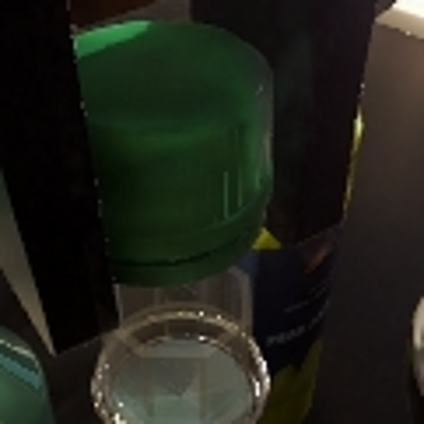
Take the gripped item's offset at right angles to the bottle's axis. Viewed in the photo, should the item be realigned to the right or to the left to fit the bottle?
Right
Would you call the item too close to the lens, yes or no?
No
